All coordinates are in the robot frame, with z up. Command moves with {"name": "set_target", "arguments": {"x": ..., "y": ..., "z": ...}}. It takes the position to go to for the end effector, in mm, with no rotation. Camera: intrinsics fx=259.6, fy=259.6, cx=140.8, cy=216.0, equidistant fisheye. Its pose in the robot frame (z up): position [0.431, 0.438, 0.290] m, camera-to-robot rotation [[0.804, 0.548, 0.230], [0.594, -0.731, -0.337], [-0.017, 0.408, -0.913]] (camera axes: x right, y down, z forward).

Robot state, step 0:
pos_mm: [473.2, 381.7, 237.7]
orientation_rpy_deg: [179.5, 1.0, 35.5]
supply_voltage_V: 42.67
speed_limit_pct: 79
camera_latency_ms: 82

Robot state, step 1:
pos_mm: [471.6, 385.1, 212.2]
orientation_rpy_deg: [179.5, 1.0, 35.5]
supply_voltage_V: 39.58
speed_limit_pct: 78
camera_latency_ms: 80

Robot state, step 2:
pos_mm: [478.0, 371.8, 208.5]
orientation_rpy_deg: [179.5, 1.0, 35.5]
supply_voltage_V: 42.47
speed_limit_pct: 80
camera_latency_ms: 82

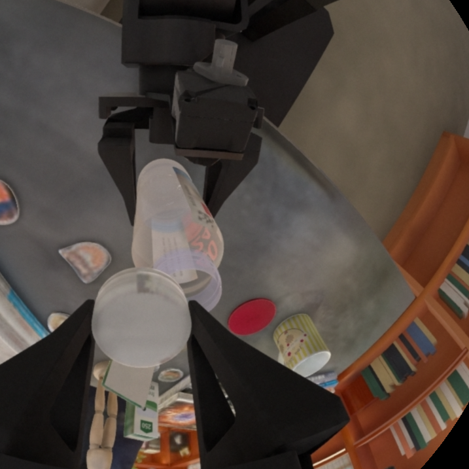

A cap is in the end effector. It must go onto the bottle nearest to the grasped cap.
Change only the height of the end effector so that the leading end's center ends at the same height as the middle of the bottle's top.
{"name": "set_target", "arguments": {"x": 478.0, "y": 371.8, "z": 200.5}}
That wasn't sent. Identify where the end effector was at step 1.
[471.6, 385.1, 212.2]
